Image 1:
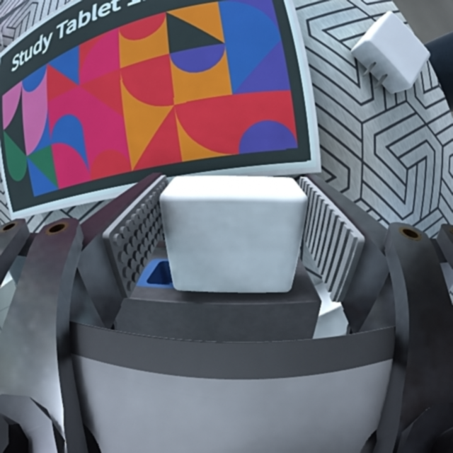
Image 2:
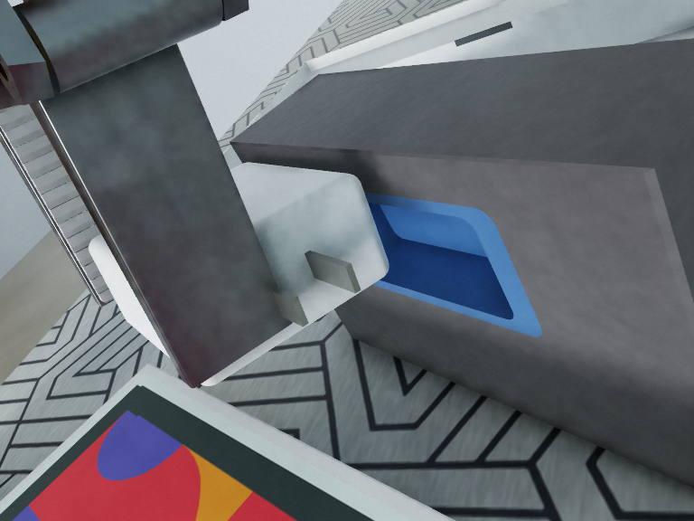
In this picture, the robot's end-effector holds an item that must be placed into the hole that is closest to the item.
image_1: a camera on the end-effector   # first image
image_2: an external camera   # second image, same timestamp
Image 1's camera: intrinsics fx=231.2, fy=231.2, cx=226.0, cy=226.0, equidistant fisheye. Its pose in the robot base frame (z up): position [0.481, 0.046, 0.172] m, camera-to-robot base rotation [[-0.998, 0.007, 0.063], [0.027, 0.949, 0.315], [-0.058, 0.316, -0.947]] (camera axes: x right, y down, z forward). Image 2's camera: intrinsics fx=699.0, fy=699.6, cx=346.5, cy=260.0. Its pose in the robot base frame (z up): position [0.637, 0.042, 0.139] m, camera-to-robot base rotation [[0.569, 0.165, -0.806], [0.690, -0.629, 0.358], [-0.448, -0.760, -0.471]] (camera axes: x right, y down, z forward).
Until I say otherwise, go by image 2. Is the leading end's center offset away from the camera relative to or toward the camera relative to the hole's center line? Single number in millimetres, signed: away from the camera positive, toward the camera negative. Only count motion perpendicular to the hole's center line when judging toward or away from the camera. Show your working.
Image 2: leading end at (315, 209), hole at (403, 251)
Image 1: leading end at (232, 277), hole at (200, 272)
Let g be the gap along the axis, d the offset away from image 2's camera, and s the offset downward in image 2
s ≈ -22.5 mm
In image 2 it looks 9.0 mm out along the axis: 0.91 g + 0.42 d + 0.03 s = 9.0
In image 1 it looks 16.2 mm across the axis (right is positive): 0.95 d - 0.3 s = 16.2
Solving: g = 6.0 mm, d = 9.9 mm
So: 9.9
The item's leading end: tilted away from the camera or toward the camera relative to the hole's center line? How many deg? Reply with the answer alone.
away, 3°
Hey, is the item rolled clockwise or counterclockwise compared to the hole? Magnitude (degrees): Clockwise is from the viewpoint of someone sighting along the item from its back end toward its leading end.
counterclockwise, 1°
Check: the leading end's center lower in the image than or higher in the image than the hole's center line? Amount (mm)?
higher, 22.5 mm
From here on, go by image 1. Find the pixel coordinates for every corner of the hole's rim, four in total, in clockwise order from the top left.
(160, 260), (251, 261), (253, 286), (144, 283)
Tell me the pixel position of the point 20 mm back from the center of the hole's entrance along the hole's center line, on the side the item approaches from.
(198, 241)
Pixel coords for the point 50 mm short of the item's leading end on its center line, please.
(233, 184)
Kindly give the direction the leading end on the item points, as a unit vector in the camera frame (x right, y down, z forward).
[0.00, 0.88, 0.48]
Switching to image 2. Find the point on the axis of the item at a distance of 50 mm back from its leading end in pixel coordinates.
(139, 308)
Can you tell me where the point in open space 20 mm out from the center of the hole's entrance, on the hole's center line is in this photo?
(347, 304)
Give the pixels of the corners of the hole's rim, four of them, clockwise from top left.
(310, 193), (469, 219), (518, 322), (357, 273)
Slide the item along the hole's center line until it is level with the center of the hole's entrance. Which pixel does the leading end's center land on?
(332, 195)
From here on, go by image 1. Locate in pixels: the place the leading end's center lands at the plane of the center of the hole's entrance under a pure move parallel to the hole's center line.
(232, 286)
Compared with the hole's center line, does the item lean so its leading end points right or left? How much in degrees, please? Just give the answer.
left, 1°
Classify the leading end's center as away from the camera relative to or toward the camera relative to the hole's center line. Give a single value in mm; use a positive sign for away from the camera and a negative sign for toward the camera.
-17.3
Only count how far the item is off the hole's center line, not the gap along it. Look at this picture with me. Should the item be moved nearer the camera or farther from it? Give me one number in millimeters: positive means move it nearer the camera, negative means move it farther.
-17.3 mm
